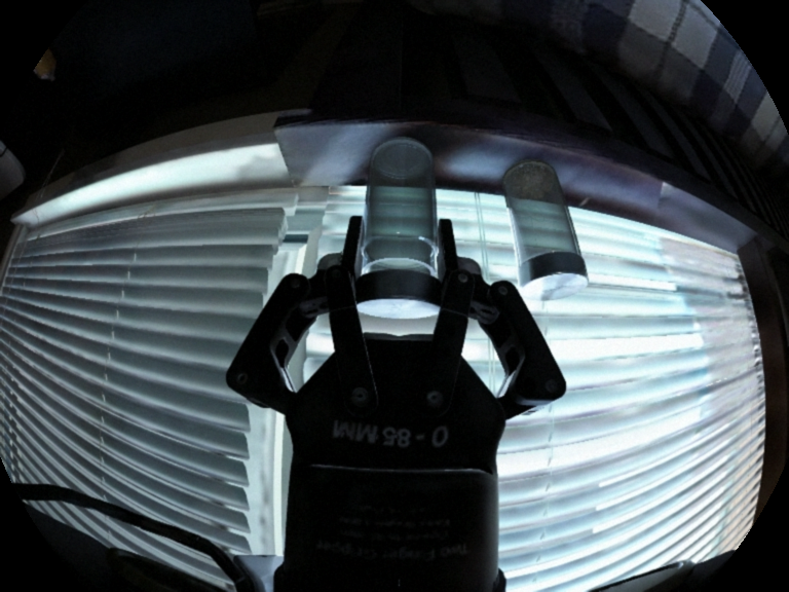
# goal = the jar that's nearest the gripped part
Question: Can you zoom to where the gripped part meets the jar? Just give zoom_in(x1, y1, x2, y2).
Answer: zoom_in(310, 170, 450, 310)
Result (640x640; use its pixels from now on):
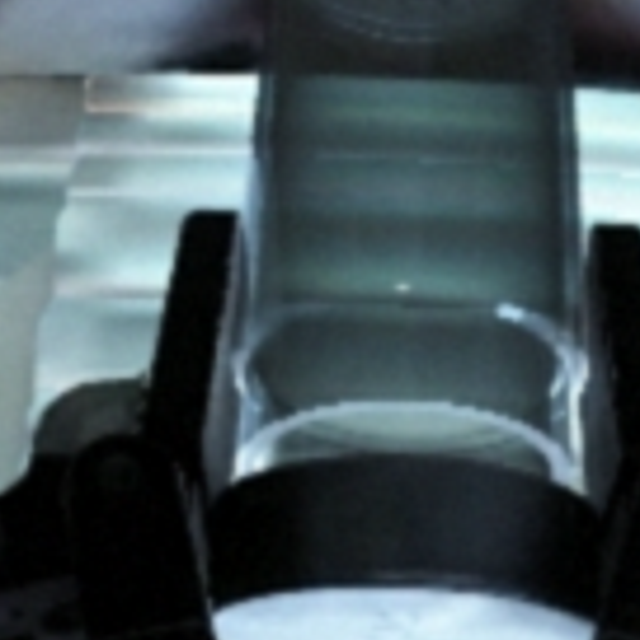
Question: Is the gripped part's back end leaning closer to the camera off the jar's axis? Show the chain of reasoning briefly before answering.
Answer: If it were straight, the gripped part would be seen about 67° from end-on
It's seen about 72° from end-on
Its back end leans 72 - 67 = 5° farther from the camera, so its leading end points closer to the camera
Final answer: no
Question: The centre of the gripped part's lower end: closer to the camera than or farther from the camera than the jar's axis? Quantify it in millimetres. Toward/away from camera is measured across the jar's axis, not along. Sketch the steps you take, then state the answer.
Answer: Leading end at (406, 522), jar at (404, 478)
Gap along the axis ≈ 5.1 mm
Pushed straight on, it lands at (407, 481)
Its miss has a component of 3.2 px farther from the camera
Scale that way ≈ 3.62 px/mm
Offset = 3.2 / 3.62 = 0.9 mm
Final answer: 0.9 mm farther
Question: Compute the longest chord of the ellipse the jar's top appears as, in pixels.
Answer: 336
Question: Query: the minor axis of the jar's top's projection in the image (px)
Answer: 141
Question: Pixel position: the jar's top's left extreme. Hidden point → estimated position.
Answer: (235, 473)
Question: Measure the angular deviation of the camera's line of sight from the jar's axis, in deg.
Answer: 65
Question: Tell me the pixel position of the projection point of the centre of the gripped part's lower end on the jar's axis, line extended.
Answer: (402, 519)
